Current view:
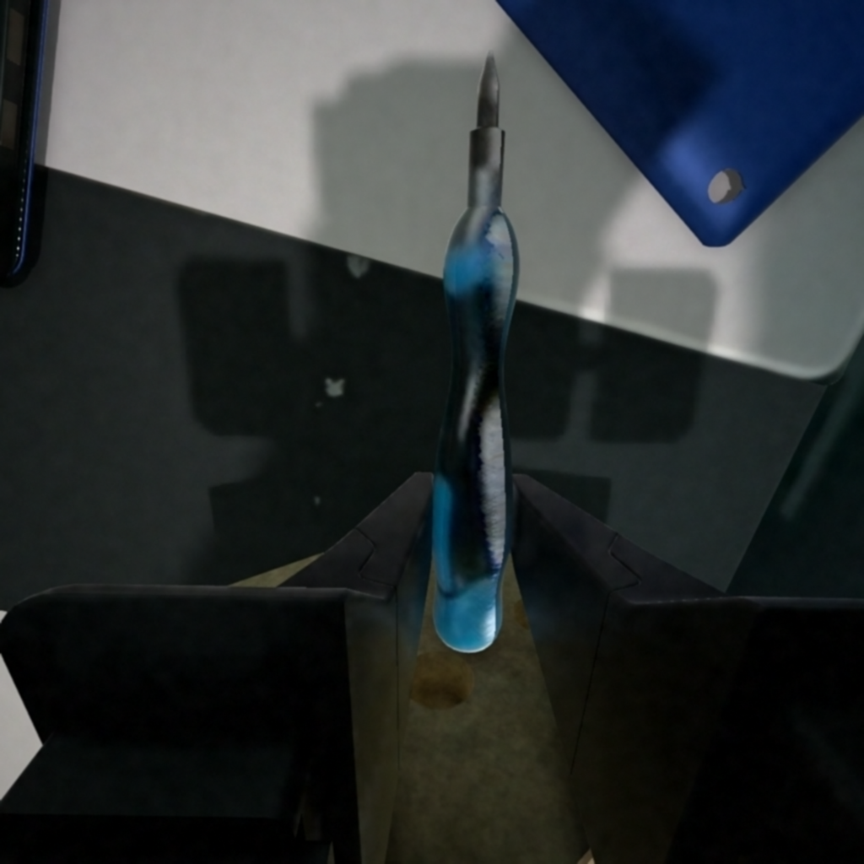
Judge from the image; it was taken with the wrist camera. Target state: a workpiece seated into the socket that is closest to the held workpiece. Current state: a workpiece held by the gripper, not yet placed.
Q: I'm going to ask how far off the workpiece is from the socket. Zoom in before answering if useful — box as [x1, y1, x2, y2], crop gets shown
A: [240, 410, 670, 840]
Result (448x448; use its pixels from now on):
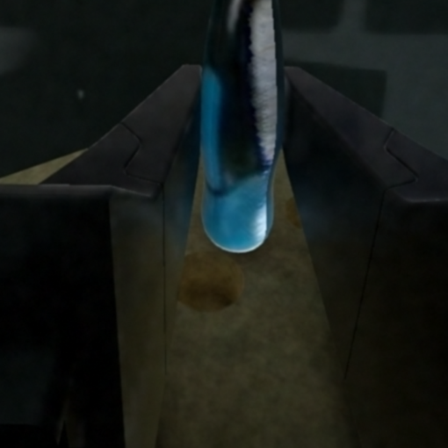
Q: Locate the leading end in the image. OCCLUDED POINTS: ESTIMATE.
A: (236, 233)
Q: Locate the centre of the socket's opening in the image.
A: (206, 278)
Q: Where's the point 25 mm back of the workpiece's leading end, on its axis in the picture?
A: (240, 146)
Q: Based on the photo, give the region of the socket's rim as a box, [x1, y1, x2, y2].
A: [168, 250, 244, 311]
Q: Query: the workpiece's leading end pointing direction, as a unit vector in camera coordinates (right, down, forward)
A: [-0.01, 0.93, 0.36]
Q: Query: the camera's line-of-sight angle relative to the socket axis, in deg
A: 46
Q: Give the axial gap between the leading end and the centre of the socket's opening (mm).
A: 7.2
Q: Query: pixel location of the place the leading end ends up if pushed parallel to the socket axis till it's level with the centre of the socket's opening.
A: (235, 257)
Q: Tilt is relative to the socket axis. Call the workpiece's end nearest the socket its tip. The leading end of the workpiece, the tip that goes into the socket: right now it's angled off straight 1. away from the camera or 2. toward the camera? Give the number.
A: 1
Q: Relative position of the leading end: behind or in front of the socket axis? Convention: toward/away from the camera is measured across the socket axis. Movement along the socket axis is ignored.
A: Behind
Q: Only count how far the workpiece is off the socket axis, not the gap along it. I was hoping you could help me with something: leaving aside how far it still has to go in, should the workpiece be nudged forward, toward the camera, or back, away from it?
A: forward
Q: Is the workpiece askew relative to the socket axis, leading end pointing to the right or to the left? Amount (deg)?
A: 1° left
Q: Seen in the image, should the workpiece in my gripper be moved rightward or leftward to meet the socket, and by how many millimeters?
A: Leftward, 6.8 mm
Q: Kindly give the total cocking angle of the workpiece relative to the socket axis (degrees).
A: 4
